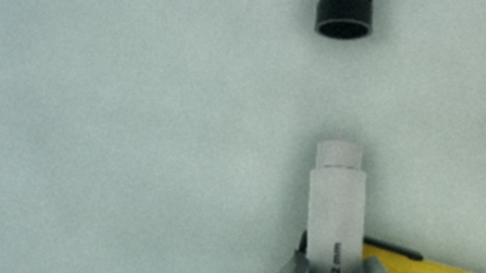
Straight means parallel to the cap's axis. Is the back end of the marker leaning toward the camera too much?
Yes
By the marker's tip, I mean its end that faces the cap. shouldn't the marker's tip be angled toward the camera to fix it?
yes
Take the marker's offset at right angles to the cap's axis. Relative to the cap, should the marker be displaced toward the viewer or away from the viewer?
Toward the viewer
